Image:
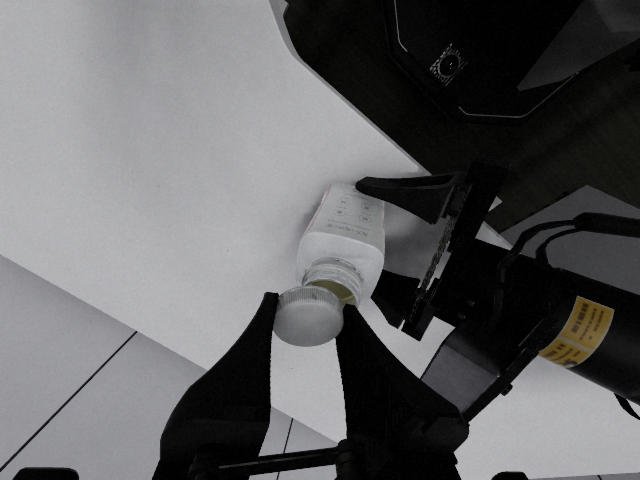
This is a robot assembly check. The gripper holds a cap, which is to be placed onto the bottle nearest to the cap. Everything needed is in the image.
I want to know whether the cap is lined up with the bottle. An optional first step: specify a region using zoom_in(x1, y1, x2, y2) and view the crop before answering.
zoom_in(240, 210, 410, 380)
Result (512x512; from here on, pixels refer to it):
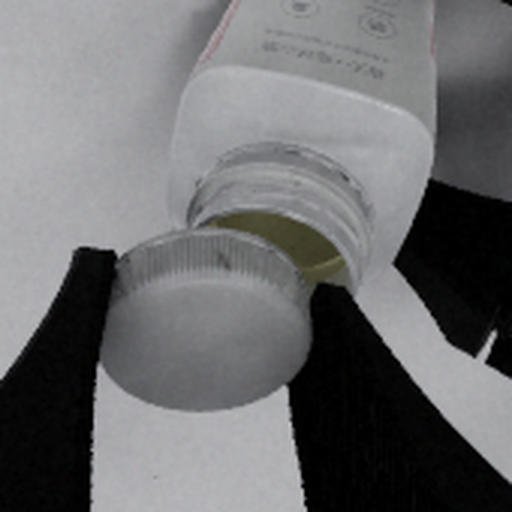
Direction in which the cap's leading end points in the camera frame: [-0.06, -0.55, 0.83]
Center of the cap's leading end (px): (204, 301)
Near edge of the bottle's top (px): (288, 211)
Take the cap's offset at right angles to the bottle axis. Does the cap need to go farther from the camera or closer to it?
Closer to the camera, by 2.9 mm.
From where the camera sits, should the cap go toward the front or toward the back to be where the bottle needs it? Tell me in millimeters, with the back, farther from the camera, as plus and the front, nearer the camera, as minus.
-2.9 mm
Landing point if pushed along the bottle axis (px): (214, 268)
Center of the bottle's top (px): (268, 274)
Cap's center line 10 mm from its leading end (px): (204, 345)
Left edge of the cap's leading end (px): (99, 292)
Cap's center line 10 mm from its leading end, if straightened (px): (189, 344)
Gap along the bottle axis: 8.6 mm
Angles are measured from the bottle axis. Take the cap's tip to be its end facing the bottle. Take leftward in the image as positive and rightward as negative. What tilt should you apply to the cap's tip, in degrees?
-15°
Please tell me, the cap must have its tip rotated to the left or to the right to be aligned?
To the right.
